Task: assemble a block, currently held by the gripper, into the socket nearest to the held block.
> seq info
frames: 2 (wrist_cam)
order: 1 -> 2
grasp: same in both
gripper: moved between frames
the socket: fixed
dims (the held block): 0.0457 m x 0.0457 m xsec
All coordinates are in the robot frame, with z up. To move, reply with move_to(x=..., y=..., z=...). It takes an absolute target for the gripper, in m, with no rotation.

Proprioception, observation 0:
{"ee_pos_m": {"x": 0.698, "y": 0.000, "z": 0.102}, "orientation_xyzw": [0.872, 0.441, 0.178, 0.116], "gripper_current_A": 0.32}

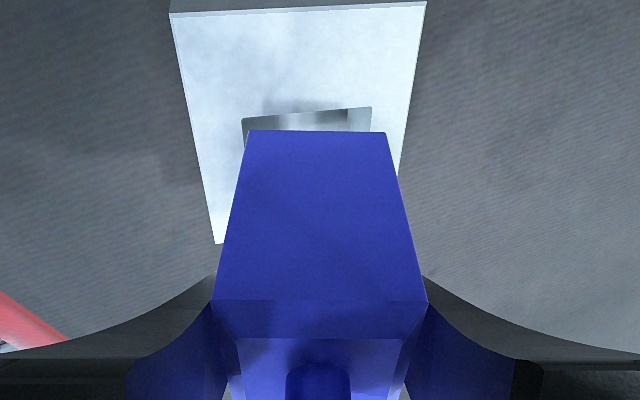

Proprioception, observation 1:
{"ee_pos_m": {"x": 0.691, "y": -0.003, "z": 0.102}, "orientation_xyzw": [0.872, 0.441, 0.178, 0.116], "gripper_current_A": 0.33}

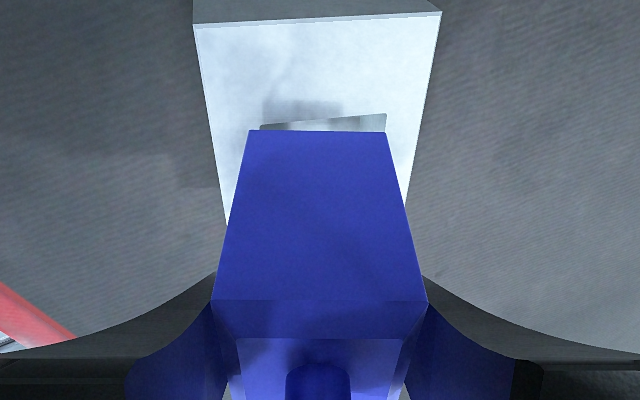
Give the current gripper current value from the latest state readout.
0.33 A
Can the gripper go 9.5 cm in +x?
move_to(x=0.786, y=-0.003, z=0.102)
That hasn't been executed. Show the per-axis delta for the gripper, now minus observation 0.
{"x": -0.007, "y": -0.003, "z": 0.000}
